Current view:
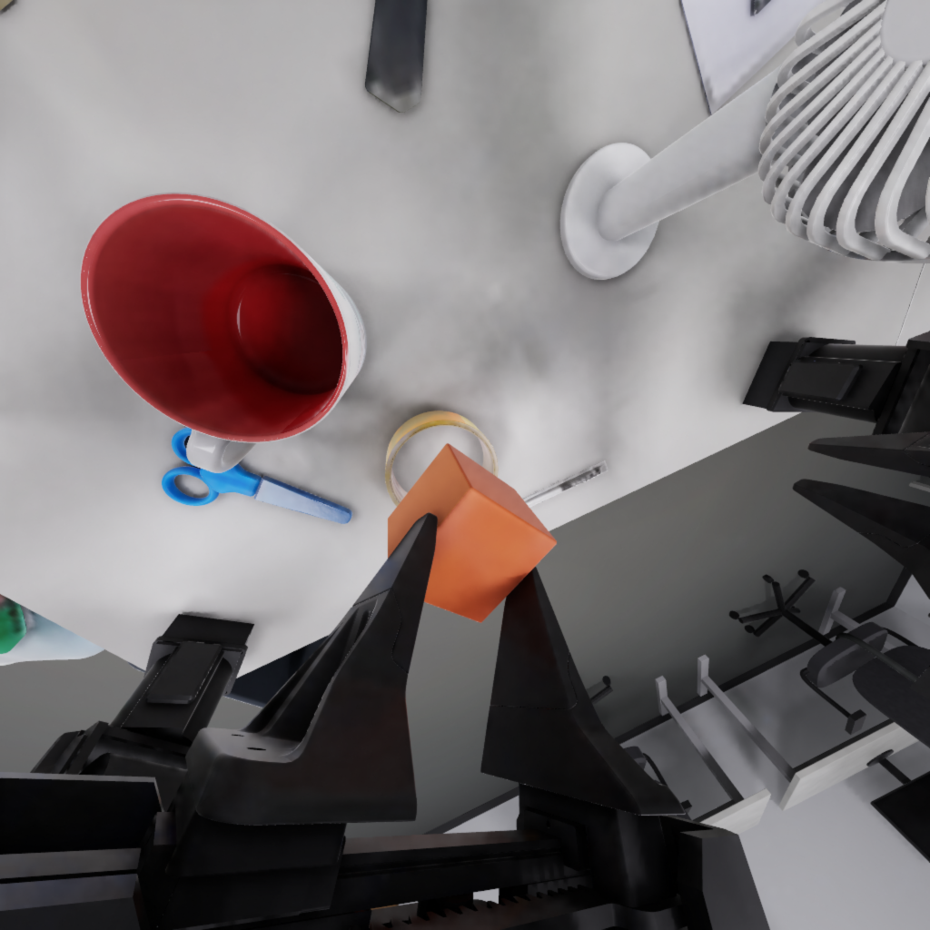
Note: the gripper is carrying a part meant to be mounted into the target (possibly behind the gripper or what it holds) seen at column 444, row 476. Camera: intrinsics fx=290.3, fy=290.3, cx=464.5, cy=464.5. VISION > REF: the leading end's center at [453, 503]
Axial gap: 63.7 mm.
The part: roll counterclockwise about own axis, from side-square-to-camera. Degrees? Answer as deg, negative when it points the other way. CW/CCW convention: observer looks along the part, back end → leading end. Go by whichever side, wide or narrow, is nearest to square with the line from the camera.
34
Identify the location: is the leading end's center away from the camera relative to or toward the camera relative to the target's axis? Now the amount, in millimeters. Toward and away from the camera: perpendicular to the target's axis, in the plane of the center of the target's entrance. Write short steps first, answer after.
Leading end at [453, 503], target at [444, 476]
Gap along the axis ≈ 63.7 mm
Pushed straight in, it lands at [437, 458]
Its miss has a component of 19.1 px toward the camera
Scale that way ≈ 1.19 px/mm
Offset = 19.1 / 1.19 = 16.1 mm
Final answer: toward, 16.1 mm
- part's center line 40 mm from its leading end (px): [472, 552]
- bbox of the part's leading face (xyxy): [386, 441, 515, 554]
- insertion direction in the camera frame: [-0.22, -0.41, 0.89]
